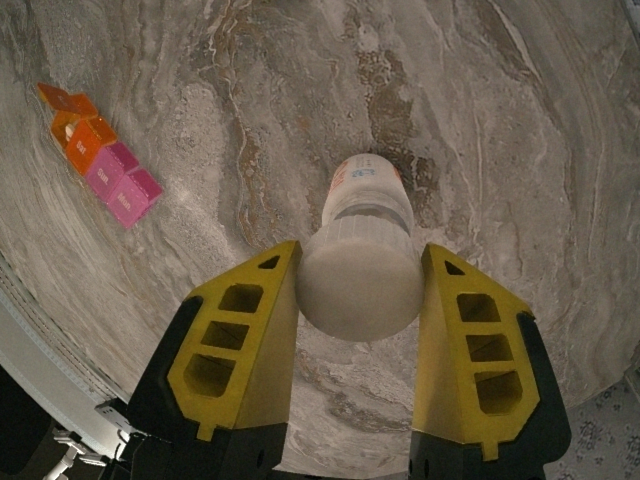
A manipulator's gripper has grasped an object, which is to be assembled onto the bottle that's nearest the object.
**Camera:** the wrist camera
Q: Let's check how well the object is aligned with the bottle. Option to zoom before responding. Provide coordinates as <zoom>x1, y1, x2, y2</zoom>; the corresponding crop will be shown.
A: <zoom>250, 130, 460, 340</zoom>
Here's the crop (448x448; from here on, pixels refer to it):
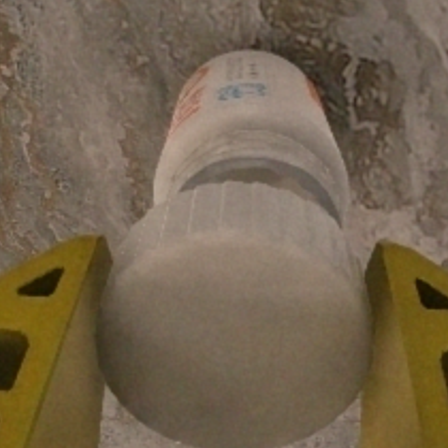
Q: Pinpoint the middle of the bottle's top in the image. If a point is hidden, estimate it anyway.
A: (252,242)
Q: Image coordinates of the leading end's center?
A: (236,299)
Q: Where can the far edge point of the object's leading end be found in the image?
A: (236,396)
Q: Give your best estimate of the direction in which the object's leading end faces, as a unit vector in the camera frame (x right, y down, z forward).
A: [0.14, -0.46, 0.88]
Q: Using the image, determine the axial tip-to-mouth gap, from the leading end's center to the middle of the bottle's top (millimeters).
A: 23.3 mm
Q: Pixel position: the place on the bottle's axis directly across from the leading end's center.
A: (253,310)
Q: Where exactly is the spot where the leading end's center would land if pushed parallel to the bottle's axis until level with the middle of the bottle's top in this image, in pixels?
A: (238,232)
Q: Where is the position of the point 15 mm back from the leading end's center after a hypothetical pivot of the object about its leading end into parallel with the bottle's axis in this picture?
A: (235,355)
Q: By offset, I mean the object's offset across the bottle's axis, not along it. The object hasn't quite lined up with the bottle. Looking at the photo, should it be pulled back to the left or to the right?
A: It should be pulled back to the right.
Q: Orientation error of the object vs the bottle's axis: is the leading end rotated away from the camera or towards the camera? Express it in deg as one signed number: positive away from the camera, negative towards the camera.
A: 0
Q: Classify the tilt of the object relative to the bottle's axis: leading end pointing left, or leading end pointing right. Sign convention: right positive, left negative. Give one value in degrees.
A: 1
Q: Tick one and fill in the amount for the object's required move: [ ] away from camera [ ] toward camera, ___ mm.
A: Away from camera, 2.1 mm
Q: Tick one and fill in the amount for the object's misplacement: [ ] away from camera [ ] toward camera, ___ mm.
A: Toward camera, 2.1 mm
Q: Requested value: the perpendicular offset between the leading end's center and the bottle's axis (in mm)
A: 3.5 mm
